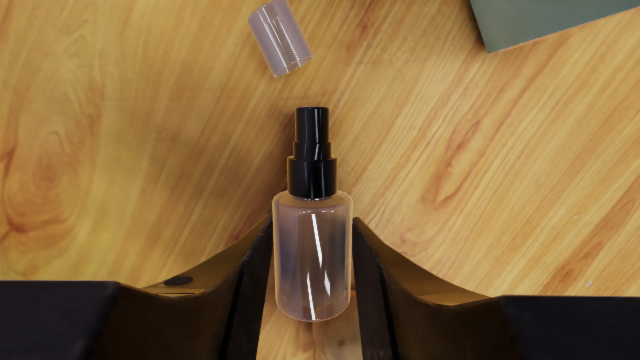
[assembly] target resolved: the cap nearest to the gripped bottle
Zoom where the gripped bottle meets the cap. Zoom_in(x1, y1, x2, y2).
zoom_in(210, 0, 440, 230)
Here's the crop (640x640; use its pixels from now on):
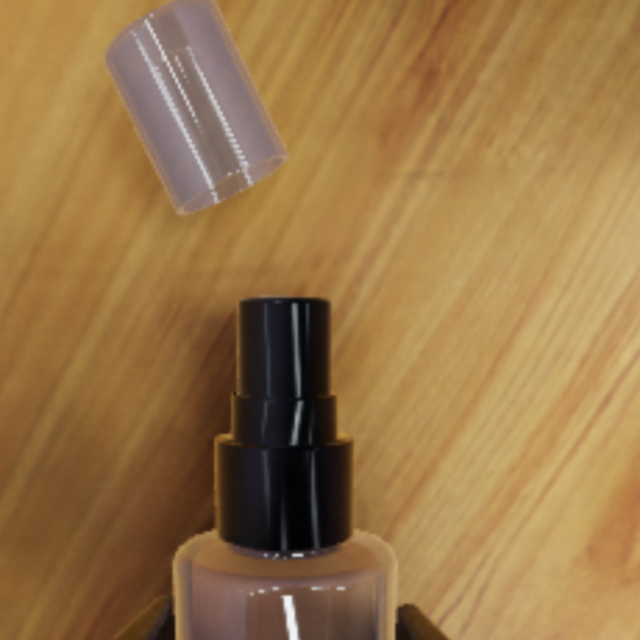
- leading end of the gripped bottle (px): (284, 298)
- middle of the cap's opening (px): (232, 185)
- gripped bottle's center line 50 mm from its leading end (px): (285, 604)
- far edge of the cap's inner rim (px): (236, 193)
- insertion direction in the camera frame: [-0.44, -0.87, -0.22]
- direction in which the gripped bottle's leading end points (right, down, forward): [0.00, -0.98, -0.22]
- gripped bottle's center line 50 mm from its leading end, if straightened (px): (417, 574)
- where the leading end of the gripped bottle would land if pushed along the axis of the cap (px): (228, 182)
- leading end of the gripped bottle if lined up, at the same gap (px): (286, 297)
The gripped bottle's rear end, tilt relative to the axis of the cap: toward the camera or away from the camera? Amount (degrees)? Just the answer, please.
toward, 0.7°
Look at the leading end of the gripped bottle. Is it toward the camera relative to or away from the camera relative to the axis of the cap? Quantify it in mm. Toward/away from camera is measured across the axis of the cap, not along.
Can't tell exactly from this view: somewhere between 9 mm toward and 3 mm away. I'd look again from closer, or from another side.
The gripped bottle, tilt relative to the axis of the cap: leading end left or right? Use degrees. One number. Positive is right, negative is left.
26.2
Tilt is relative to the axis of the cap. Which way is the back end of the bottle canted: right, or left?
It's canted left.
